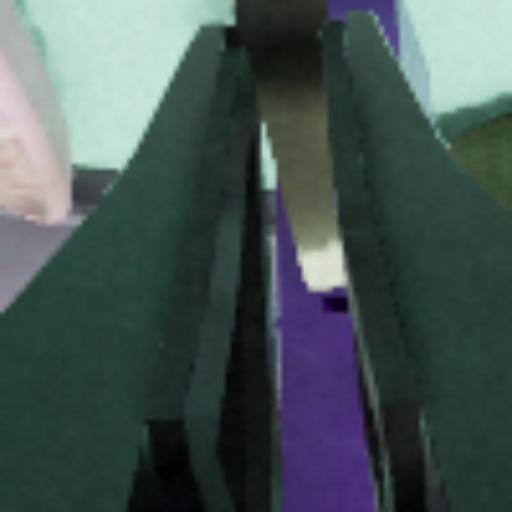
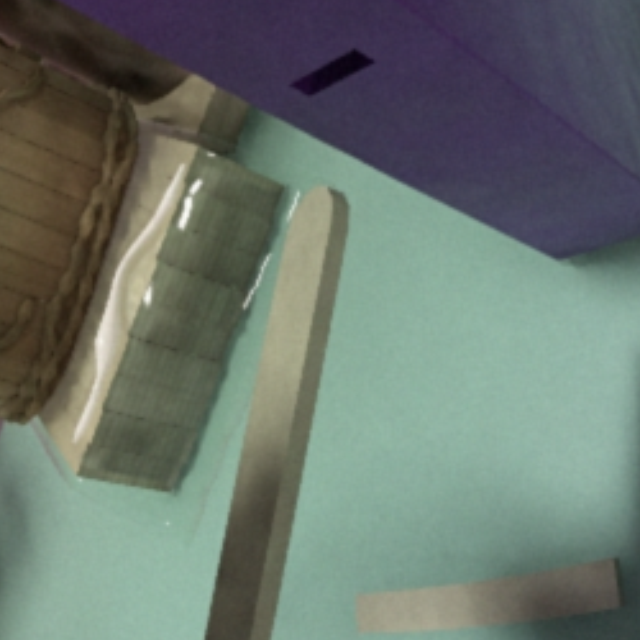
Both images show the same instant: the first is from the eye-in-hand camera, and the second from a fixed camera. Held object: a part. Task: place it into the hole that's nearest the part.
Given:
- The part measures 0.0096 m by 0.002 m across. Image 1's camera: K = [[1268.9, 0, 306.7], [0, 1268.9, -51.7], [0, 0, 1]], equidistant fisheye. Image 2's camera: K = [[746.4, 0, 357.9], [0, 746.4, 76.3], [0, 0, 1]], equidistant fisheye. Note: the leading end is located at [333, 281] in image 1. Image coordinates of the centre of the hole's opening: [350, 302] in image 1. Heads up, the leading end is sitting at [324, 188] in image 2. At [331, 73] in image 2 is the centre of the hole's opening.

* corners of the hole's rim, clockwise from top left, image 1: [322, 297], [378, 291], [379, 308], [323, 313]
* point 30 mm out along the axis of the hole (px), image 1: [315, 256]
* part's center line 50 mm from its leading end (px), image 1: [314, 186]
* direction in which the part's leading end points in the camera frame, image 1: [0.07, 0.51, 0.86]
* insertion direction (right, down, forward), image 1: [0.23, 0.51, 0.83]
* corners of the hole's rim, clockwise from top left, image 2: [288, 85], [355, 48], [376, 62], [309, 96]
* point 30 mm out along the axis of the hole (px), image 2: [311, 334]
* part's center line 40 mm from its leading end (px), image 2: [247, 577]
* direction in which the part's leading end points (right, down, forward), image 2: [0.17, -0.87, 0.47]
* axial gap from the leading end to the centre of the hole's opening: 14.4 mm
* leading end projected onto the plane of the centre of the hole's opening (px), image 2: [333, 73]
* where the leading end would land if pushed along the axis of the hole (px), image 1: [349, 302]
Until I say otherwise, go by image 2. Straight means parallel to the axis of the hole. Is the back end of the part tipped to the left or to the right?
left
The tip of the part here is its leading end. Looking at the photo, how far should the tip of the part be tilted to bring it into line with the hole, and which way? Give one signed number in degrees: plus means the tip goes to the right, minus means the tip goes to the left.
-7°
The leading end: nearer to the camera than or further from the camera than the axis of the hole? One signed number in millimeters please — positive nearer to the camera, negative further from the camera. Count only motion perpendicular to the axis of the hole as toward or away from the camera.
0.1
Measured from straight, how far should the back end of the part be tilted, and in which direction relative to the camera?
6°, toward the camera
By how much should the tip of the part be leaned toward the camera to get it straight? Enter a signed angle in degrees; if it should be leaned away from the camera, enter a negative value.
-6°
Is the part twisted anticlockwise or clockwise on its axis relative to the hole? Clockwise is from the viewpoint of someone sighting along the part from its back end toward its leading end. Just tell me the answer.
anticlockwise
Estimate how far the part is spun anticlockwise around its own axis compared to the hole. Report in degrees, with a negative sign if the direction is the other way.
13
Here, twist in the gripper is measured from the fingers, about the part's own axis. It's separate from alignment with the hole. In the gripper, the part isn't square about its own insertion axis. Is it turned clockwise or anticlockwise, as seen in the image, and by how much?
anticlockwise, 10°
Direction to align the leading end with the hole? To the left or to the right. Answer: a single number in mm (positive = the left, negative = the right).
0.2
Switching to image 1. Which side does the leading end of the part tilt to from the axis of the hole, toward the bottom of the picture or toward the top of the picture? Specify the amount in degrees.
up, 1 deg
